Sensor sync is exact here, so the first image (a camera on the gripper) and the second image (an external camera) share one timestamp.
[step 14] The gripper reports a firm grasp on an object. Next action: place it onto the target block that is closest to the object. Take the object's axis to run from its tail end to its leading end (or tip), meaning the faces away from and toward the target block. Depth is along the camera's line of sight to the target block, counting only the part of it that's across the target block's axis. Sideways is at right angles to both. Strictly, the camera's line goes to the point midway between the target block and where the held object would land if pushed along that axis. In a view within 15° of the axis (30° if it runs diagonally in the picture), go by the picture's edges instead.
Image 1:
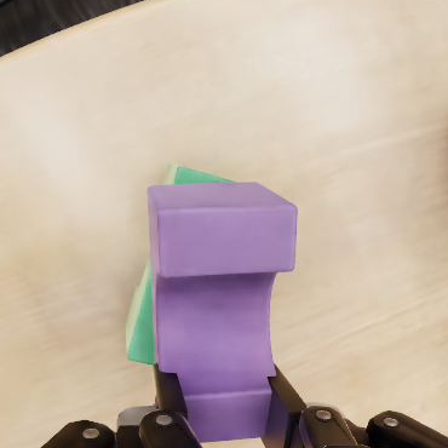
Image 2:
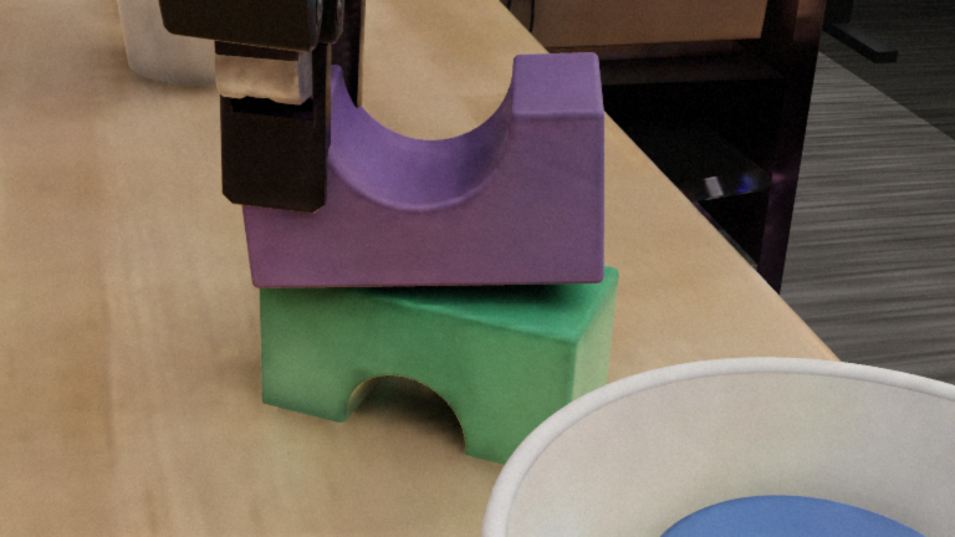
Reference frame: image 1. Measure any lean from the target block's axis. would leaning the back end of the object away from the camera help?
no

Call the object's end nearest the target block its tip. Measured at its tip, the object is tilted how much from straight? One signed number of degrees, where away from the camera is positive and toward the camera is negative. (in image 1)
-4.9°

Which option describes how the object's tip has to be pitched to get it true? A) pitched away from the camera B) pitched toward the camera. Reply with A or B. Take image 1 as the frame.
A

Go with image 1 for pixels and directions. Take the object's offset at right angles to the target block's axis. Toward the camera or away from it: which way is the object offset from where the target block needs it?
Away

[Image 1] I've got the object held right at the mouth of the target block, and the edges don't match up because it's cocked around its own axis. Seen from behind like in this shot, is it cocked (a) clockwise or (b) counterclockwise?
b

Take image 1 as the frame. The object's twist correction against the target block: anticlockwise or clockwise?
The twist correction is clockwise.
